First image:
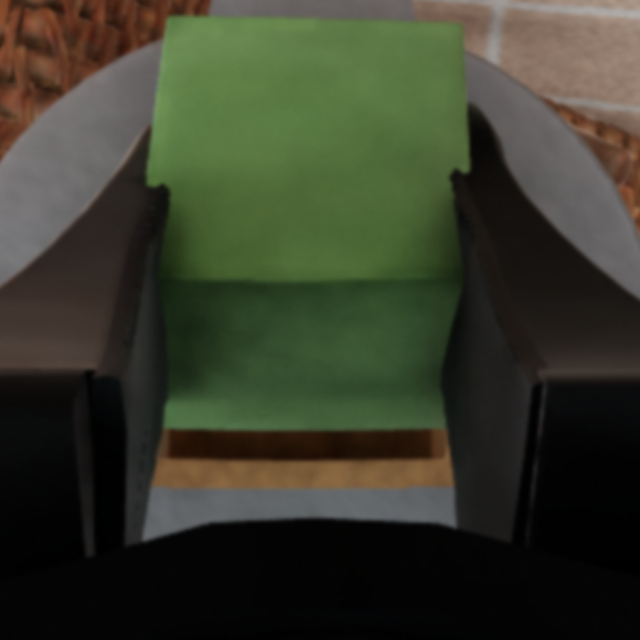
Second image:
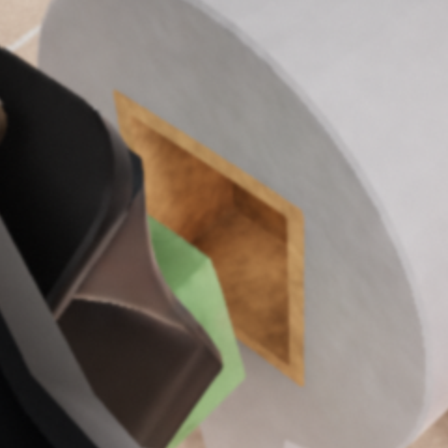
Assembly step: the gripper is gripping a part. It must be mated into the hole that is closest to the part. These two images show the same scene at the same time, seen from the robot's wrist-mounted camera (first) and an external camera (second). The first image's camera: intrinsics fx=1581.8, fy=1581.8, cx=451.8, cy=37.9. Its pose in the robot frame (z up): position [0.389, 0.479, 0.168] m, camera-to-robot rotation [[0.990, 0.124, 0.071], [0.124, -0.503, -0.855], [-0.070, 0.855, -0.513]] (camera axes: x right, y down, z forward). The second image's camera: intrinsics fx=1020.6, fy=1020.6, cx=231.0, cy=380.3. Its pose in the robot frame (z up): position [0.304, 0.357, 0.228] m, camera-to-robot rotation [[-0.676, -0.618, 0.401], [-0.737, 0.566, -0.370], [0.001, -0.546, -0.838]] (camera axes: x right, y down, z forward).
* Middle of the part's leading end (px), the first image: [311, 305]
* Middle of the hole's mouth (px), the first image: [306, 319]
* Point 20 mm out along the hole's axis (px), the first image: [309, 260]
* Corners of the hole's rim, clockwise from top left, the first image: [173, 188], [442, 193], [448, 460], [154, 460]
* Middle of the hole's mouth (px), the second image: [212, 244]
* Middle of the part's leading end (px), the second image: [161, 268]
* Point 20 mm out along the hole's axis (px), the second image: [122, 310]
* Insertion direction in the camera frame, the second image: [0.72, -0.58, 0.38]
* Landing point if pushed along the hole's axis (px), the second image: [209, 233]
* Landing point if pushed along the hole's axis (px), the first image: [309, 335]
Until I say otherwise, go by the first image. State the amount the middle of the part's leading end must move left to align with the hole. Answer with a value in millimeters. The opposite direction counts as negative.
1
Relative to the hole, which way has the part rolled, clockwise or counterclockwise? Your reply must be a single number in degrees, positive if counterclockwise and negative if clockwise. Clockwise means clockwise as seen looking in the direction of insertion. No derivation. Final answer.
0
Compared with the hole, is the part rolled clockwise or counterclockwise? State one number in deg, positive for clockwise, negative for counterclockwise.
0
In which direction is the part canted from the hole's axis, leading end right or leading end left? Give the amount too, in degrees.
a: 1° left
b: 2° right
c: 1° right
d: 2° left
b
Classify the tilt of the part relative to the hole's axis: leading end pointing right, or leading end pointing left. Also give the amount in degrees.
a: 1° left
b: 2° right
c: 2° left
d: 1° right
b
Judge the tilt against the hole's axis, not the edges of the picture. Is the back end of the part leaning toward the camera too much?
No
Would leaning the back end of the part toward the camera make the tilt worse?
No
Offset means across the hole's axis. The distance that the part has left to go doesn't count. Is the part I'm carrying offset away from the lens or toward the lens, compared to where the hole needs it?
It's offset toward the lens.
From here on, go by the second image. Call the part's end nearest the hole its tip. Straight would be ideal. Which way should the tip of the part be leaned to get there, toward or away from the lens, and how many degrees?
Away from the lens, 7°
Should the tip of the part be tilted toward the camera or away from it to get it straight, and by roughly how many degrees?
Away from the camera, 7°
